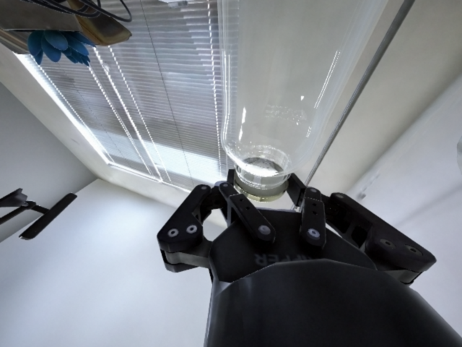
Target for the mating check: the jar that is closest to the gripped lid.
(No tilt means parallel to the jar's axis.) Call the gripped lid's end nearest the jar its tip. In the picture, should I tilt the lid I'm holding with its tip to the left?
Yes

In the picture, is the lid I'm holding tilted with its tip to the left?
No
